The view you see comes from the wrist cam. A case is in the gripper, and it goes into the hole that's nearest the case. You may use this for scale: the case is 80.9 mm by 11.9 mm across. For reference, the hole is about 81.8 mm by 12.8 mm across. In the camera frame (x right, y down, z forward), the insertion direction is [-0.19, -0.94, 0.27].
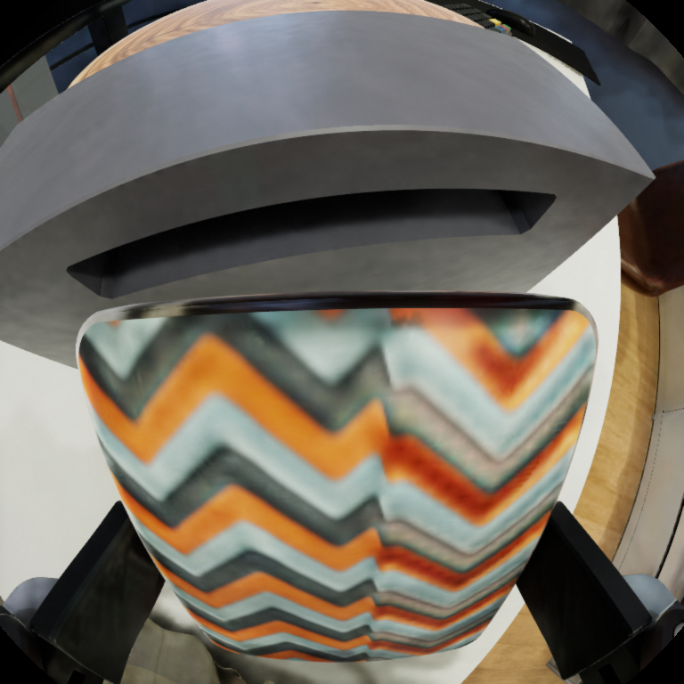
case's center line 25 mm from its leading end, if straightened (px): [369, 493]
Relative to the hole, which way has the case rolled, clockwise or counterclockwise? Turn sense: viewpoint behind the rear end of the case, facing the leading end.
counterclockwise
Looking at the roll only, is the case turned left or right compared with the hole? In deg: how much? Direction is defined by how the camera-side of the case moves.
4° left
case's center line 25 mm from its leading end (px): [336, 461]
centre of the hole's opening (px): [320, 227]
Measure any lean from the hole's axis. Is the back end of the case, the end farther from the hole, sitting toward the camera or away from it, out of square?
Away from it
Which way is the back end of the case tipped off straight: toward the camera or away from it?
The back end is tipped away from the camera.
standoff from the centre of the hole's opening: 11 mm
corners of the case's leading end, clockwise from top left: [76, 314], [122, 304], [548, 293], [595, 300]
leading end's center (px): [330, 292]
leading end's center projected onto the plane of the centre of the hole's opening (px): [318, 227]
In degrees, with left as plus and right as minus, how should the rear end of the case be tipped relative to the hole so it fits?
-9°
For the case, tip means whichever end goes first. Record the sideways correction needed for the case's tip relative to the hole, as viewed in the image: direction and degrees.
Left, 9°
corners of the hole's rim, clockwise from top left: [61, 269], [560, 194], [526, 234], [106, 300]
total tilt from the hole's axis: 30°
